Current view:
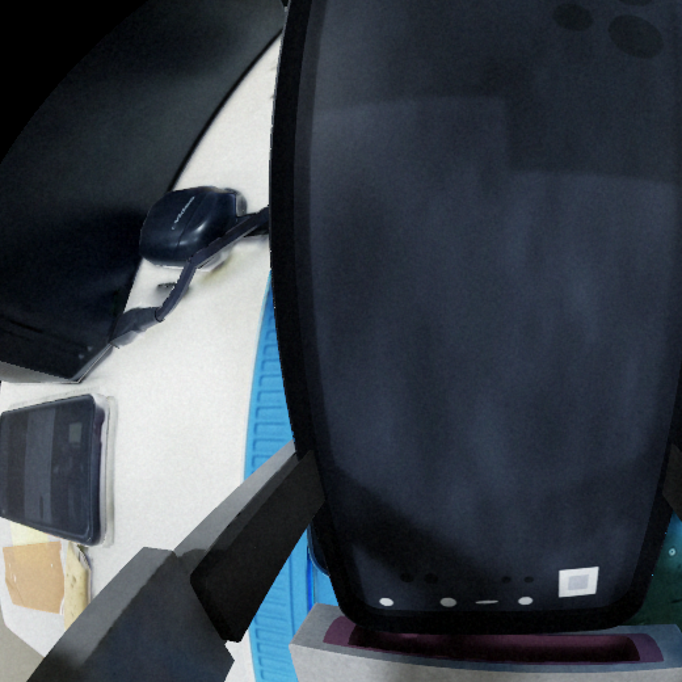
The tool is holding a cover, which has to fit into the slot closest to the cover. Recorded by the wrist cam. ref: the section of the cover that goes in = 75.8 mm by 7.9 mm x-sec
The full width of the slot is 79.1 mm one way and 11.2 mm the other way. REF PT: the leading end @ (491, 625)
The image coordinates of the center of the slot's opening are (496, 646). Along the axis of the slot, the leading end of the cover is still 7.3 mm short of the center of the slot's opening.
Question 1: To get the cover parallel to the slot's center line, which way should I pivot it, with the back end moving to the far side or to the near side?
far side

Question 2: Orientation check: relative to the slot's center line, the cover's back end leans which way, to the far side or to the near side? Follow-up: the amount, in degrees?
near side, 12°

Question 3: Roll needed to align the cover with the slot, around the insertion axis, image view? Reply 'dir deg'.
cw 2

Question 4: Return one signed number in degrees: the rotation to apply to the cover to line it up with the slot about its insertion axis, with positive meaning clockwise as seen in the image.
2
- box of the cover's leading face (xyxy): [363, 609, 618, 632]
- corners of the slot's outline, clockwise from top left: (357, 619), (631, 635), (641, 660), (346, 644)
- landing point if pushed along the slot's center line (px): (489, 646)
